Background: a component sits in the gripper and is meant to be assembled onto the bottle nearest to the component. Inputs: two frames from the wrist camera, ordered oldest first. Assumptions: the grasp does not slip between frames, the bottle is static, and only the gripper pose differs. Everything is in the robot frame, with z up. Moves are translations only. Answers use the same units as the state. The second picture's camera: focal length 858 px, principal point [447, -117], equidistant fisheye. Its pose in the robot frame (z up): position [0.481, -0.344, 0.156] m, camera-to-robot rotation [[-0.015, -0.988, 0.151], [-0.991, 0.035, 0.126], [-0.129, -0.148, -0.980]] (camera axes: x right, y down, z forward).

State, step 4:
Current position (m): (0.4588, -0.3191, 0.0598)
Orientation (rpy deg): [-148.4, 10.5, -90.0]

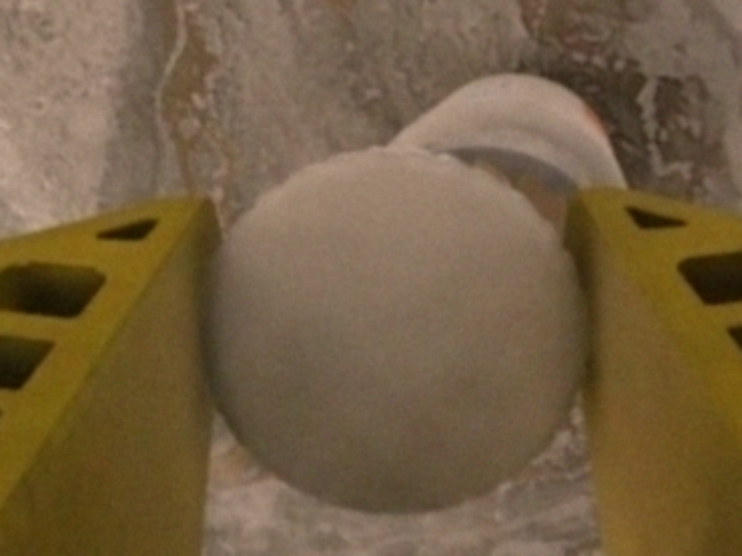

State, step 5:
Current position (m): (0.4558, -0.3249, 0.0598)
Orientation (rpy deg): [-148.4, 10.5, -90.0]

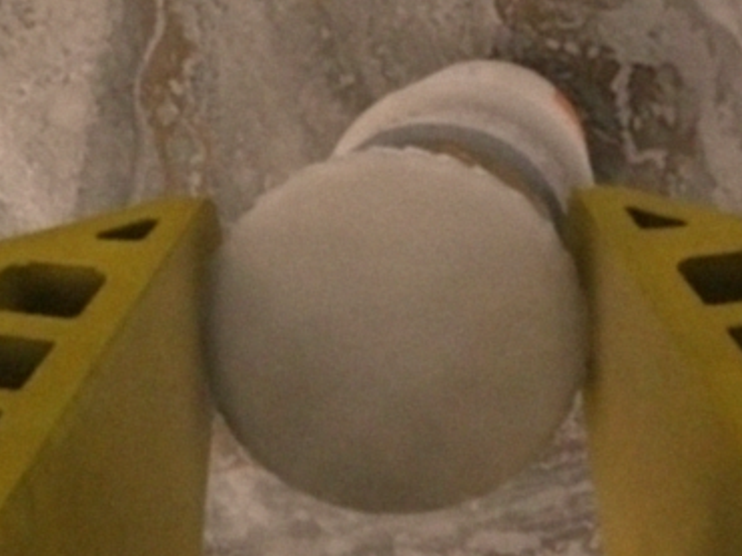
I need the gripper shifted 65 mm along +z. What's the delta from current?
(0.0000, 0.0000, 0.0650)
